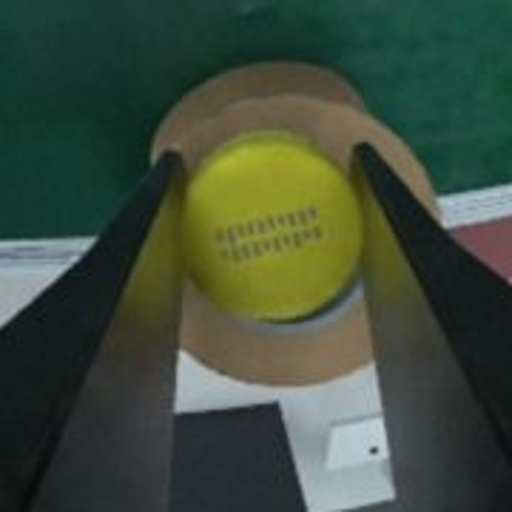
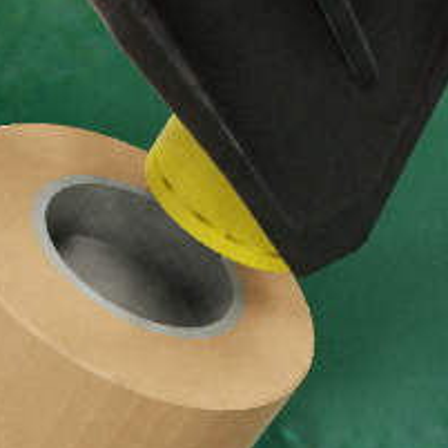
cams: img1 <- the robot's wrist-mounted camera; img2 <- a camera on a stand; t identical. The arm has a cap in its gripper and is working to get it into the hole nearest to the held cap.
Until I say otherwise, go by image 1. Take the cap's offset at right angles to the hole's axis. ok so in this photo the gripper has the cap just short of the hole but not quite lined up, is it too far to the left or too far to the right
too far to the left

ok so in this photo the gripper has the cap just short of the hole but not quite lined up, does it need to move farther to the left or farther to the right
farther to the right

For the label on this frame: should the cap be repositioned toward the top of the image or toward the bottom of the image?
Bottom

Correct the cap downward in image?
Yes

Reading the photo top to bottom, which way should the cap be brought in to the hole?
Toward the bottom
